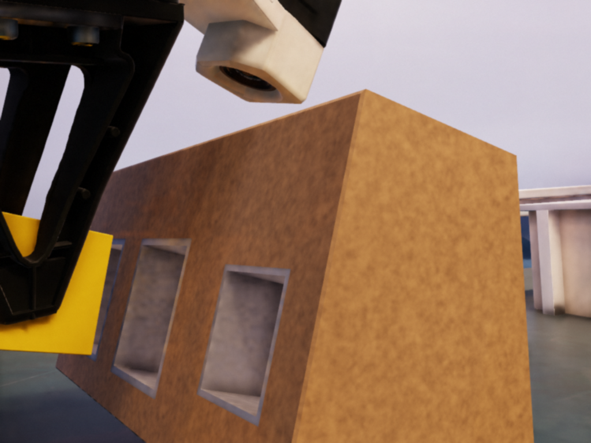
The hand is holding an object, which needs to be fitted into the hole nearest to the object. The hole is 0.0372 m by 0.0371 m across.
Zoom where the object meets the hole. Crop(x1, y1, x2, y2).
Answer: crop(0, 140, 300, 440)
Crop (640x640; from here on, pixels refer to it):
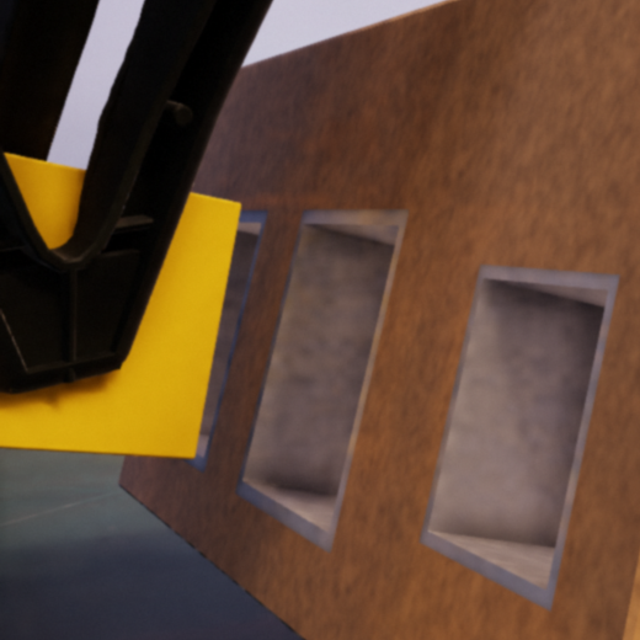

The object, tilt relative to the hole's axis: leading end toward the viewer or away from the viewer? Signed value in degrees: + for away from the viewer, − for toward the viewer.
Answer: 17

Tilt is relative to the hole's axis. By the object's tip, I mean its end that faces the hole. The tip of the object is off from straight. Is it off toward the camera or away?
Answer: away

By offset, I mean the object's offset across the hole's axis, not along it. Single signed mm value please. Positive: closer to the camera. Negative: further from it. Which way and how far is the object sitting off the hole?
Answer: -10

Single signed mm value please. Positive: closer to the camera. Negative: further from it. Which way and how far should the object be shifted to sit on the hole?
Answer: 10

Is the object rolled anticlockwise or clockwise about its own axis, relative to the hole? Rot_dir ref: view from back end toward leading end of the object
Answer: anticlockwise

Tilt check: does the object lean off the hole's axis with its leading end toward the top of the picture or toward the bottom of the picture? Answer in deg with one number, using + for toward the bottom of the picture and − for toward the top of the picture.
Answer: -3

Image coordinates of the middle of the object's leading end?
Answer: [153, 319]

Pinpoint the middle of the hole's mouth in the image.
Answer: [315, 362]

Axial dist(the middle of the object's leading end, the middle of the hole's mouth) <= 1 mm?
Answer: no

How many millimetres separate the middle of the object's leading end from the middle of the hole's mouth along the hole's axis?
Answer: 19 mm

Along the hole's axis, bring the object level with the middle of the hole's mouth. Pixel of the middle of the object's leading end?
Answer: [292, 346]

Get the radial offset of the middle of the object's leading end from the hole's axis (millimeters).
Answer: 11
